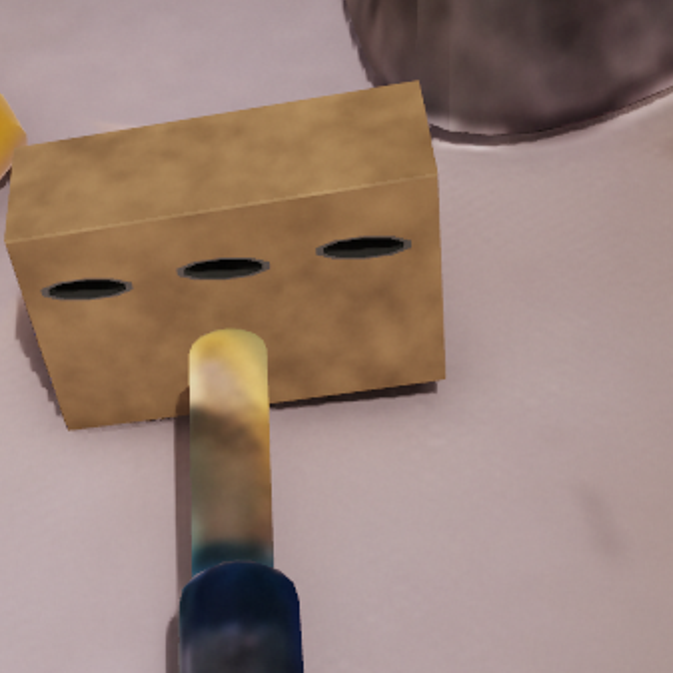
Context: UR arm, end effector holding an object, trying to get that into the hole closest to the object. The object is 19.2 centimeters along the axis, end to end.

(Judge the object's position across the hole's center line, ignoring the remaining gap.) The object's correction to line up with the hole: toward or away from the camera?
Toward

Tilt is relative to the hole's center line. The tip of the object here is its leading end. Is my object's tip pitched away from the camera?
No.

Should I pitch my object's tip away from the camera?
Yes.

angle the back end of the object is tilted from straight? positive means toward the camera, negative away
-9°
